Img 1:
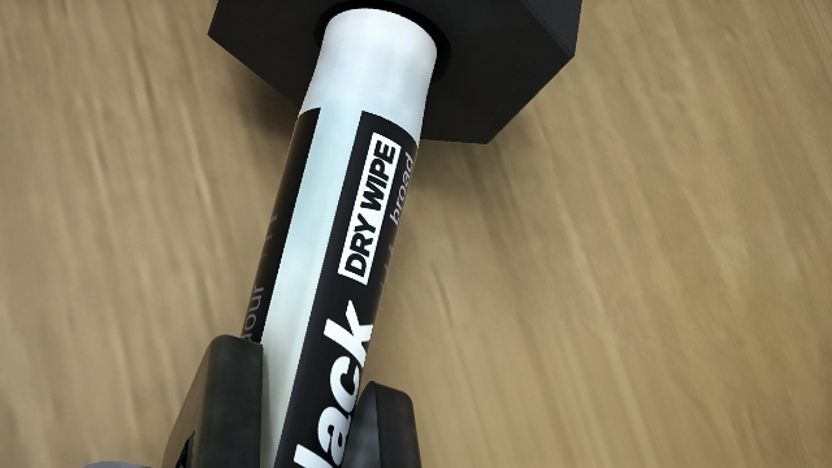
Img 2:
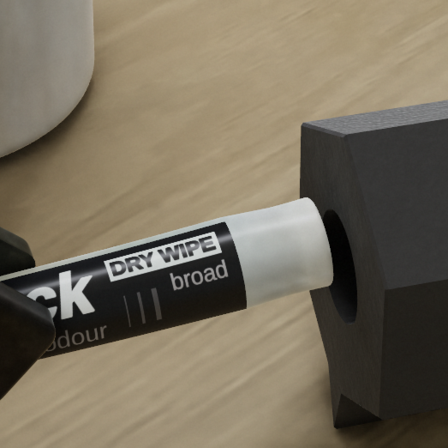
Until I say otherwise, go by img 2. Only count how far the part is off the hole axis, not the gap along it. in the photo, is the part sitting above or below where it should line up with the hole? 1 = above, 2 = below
1
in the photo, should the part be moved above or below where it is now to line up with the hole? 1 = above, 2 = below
2
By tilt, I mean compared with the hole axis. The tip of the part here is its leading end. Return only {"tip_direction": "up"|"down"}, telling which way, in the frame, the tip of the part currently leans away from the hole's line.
{"tip_direction": "up"}
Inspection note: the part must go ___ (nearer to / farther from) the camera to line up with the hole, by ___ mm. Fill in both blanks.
Farther from, 2.7 mm
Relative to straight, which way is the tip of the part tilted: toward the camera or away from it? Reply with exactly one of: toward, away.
toward
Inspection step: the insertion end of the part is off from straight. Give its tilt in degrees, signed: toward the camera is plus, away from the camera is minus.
2.3°
